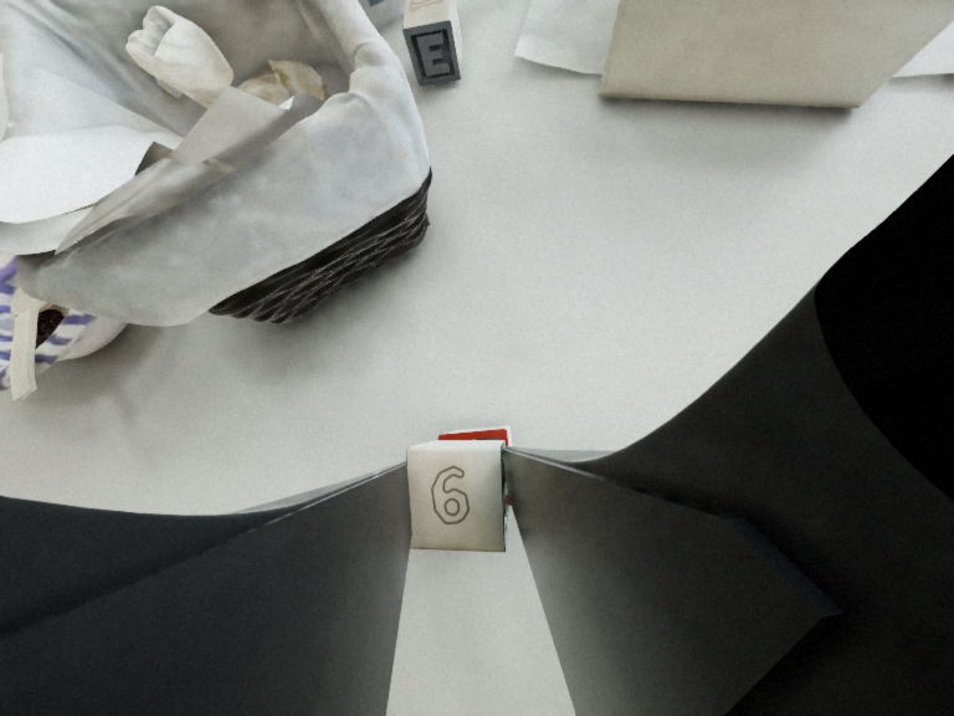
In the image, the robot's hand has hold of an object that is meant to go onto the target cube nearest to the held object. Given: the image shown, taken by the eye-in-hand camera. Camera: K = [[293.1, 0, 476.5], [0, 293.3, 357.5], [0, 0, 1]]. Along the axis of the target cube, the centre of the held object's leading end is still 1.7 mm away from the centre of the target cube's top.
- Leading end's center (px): (469, 477)
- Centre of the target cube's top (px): (474, 468)
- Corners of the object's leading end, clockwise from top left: (433, 440), (505, 439), (509, 519), (433, 517)
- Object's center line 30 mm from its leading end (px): (453, 498)
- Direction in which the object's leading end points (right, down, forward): [0.14, 0.19, 0.97]
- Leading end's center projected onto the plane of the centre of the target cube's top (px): (470, 477)
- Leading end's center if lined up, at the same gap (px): (474, 469)
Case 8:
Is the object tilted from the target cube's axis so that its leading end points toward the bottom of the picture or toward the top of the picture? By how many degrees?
0°
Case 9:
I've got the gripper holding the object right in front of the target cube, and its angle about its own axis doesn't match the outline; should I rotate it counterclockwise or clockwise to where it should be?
Rotate it 4° counterclockwise.
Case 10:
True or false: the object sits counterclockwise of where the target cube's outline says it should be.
False.
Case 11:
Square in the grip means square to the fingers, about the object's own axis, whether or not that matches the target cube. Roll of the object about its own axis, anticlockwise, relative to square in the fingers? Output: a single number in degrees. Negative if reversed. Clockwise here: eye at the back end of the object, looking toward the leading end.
-7
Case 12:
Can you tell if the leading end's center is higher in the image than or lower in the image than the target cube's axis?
Lower
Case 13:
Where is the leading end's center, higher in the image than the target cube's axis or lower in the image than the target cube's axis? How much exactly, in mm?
Lower, 3 mm
